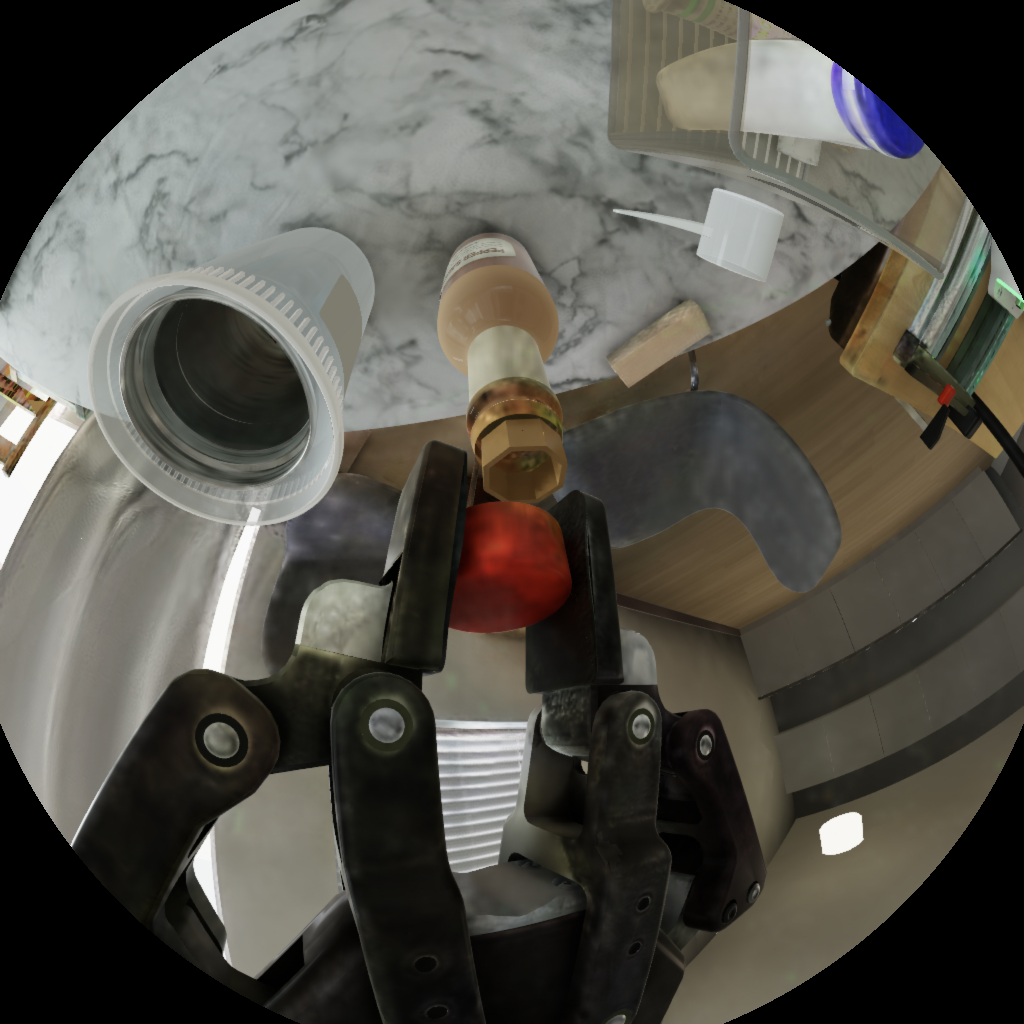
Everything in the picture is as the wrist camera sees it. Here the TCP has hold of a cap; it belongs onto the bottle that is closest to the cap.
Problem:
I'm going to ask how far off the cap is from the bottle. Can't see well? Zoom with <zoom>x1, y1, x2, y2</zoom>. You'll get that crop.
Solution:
<zoom>380, 360, 660, 640</zoom>
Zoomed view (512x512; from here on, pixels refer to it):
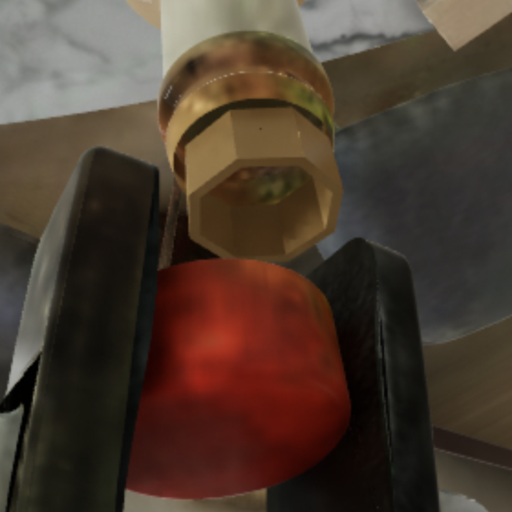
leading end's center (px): [210, 339]
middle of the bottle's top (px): [265, 214]
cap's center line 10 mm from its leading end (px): [221, 418]
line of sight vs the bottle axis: 47.5 deg
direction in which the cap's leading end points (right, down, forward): [-0.14, -0.70, 0.70]
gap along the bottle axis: 21 mm
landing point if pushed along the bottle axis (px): [198, 194]
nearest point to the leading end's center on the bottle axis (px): [289, 354]
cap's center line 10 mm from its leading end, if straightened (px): [218, 424]
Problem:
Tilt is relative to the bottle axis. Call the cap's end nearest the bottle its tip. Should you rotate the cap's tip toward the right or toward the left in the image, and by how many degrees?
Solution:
Toward the right, 2.7°
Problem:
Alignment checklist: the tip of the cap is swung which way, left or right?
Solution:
left
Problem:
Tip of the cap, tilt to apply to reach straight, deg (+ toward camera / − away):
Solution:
6.7°
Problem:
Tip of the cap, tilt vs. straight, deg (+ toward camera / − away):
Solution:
-6.7°
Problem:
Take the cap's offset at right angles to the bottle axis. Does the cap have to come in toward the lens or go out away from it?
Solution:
out
